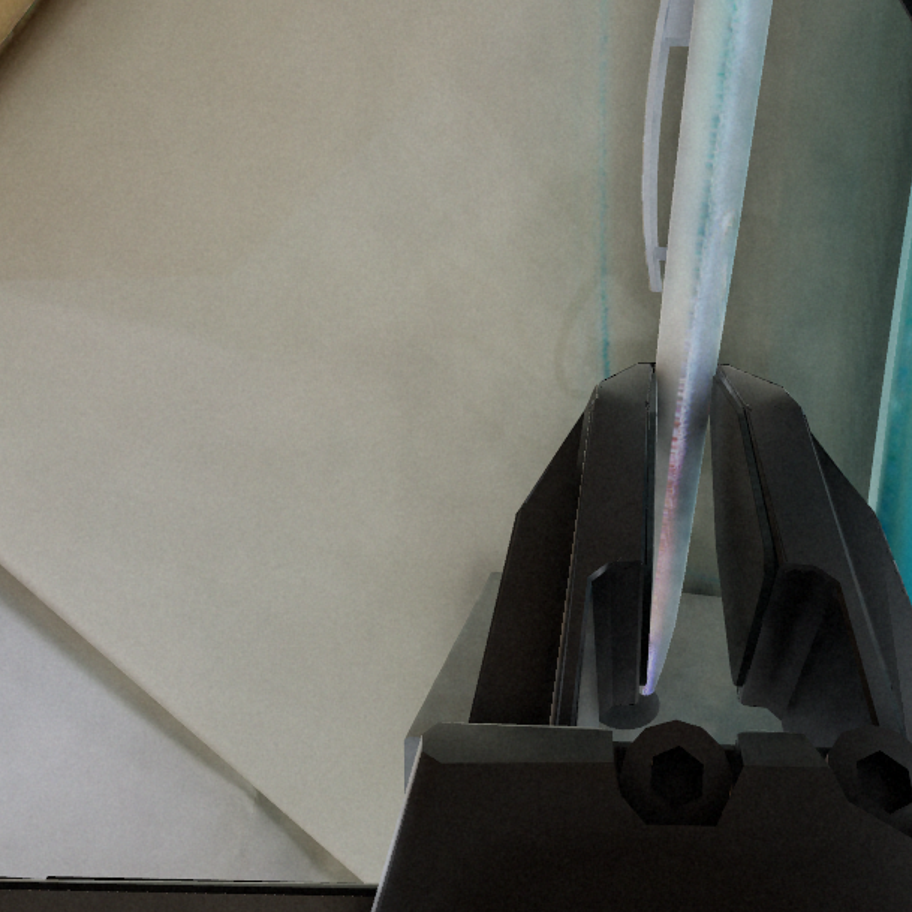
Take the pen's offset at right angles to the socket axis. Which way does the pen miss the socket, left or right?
right
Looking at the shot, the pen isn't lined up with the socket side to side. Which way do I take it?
Left
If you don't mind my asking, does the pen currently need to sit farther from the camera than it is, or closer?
closer
